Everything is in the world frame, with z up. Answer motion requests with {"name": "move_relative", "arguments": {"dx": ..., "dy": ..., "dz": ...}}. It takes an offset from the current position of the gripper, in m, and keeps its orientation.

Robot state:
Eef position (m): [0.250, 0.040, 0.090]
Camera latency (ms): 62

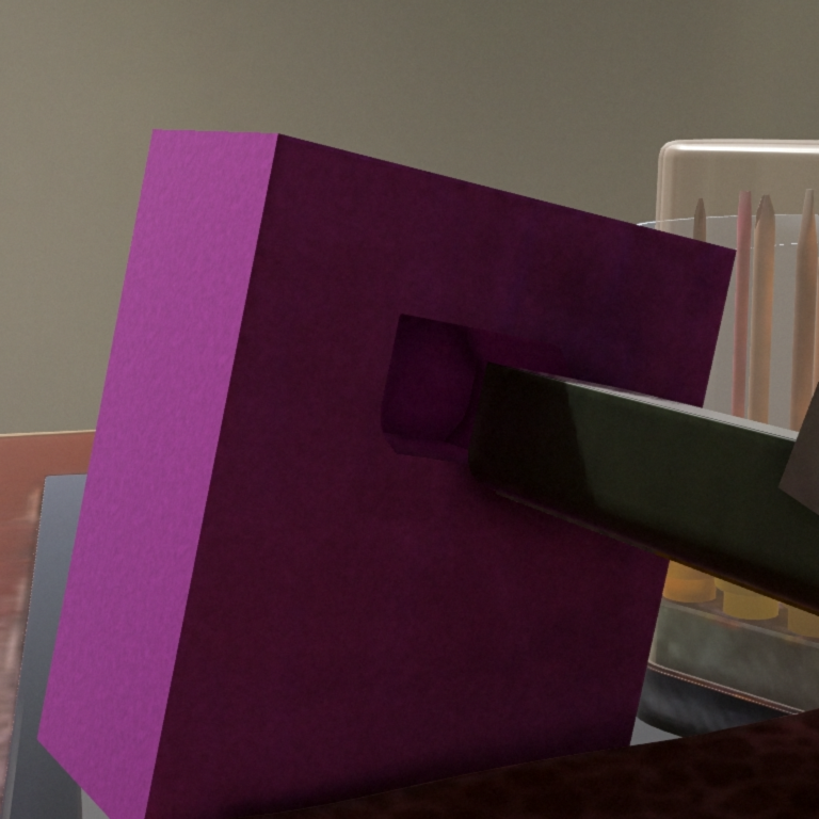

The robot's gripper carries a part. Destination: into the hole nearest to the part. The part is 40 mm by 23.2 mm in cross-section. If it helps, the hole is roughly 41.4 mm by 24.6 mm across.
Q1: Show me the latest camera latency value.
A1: 62 ms
